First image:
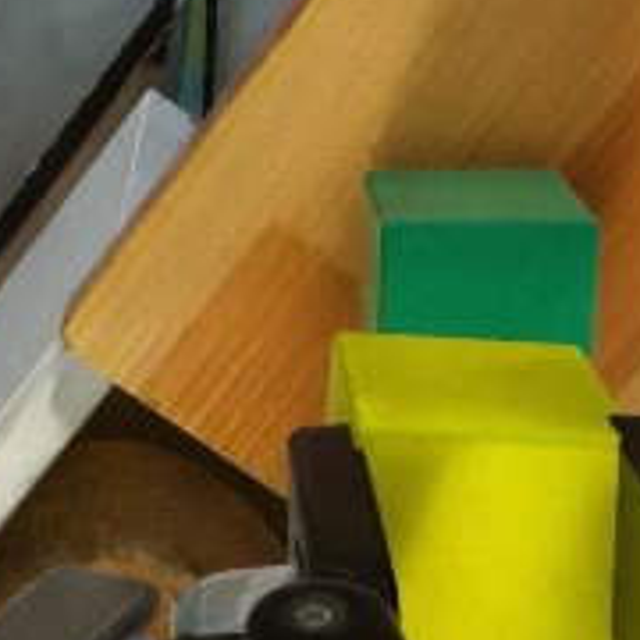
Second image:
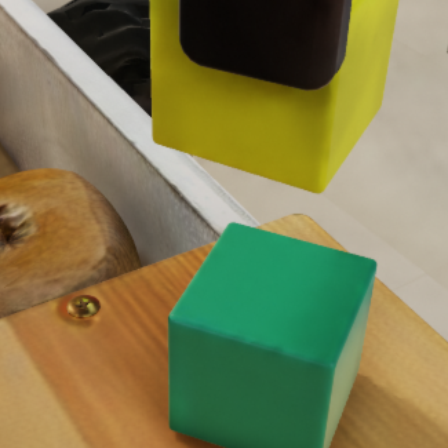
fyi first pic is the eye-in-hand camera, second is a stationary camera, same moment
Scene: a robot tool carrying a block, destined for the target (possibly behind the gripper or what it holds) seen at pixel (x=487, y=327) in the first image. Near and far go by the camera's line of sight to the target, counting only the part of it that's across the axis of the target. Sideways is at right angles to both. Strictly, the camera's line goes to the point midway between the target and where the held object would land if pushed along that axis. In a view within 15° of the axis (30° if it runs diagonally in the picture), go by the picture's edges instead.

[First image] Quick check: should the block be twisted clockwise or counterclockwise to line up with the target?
counterclockwise
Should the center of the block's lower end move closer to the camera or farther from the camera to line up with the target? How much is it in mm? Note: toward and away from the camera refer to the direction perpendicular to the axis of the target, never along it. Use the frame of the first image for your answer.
2.3 mm closer
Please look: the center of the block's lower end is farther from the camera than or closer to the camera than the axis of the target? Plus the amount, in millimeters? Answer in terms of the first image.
2.3 mm farther
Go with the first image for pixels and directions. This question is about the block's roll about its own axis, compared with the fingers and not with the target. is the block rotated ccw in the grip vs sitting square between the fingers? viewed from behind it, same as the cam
no
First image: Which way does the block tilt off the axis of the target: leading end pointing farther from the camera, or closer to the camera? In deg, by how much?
0°
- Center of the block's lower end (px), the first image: (443, 450)
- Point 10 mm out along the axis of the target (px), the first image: (500, 354)
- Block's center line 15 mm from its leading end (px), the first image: (464, 506)
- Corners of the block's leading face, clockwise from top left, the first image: (332, 328), (580, 342), (549, 566), (312, 554)
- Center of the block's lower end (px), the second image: (271, 125)
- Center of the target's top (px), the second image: (277, 285)
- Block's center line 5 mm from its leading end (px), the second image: (273, 99)
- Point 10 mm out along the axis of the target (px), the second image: (281, 241)
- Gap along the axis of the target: 25.6 mm
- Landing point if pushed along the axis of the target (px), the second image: (262, 246)
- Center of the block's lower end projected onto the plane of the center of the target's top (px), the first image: (418, 370)
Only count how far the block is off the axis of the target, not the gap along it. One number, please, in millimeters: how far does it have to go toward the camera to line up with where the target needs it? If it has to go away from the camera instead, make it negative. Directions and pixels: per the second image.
+10.5 mm
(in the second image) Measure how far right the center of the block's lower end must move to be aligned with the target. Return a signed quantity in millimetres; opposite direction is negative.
+3.3
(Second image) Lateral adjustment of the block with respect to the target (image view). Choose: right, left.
Right
